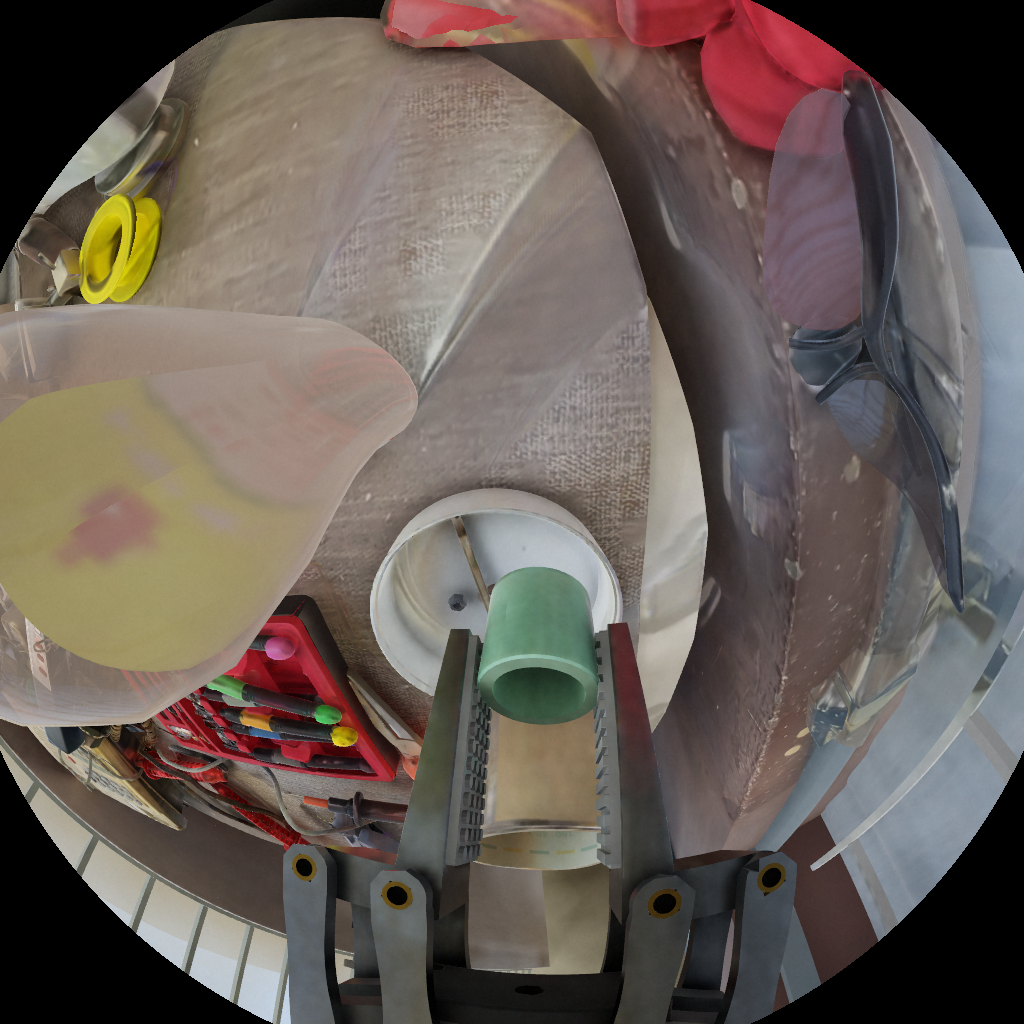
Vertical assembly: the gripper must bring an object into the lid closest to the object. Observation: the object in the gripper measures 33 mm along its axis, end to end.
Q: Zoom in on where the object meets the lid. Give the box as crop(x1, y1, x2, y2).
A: crop(120, 190, 690, 760)
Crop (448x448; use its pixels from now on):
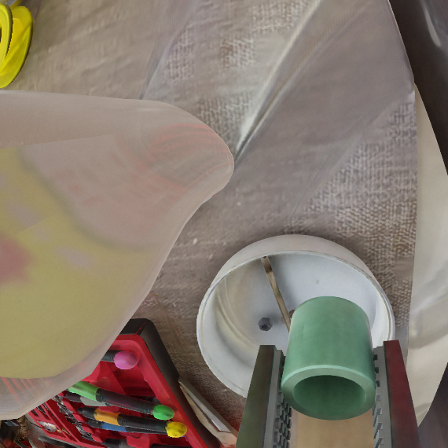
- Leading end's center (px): [330, 323]
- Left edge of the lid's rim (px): [200, 346]
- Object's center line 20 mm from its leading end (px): [330, 365]
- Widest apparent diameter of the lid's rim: 195 px
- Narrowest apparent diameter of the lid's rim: 152 px
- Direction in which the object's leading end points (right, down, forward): [0.07, -0.48, 0.87]
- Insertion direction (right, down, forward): [-0.03, -0.39, 0.92]
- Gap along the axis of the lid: 20 mm
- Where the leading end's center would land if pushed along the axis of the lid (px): [326, 296]
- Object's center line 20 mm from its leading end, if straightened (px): [336, 360]
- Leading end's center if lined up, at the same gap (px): [295, 374]
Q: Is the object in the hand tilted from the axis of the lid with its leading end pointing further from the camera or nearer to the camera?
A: Nearer
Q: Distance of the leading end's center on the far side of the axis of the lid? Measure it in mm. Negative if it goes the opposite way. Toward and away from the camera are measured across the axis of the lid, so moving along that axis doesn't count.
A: -25
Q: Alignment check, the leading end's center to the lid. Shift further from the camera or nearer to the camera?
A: Further
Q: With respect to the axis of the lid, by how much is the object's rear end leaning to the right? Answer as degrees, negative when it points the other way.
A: -6
